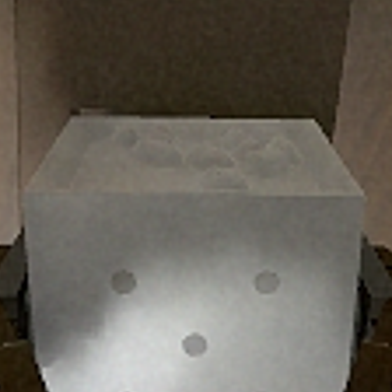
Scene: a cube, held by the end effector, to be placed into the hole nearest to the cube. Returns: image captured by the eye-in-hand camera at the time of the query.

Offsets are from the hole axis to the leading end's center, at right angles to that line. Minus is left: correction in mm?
-4 mm
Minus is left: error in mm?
4 mm
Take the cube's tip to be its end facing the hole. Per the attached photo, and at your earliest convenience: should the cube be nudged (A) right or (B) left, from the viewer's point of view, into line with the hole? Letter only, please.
B
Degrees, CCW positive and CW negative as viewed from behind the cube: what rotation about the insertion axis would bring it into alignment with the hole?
-3°
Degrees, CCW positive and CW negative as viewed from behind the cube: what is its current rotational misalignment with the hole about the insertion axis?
3°
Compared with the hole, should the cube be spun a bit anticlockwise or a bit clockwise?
clockwise
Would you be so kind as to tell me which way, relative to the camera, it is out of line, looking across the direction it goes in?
Toward the camera
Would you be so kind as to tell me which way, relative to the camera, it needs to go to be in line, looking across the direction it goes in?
Away from the camera
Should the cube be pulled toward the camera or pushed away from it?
pushed
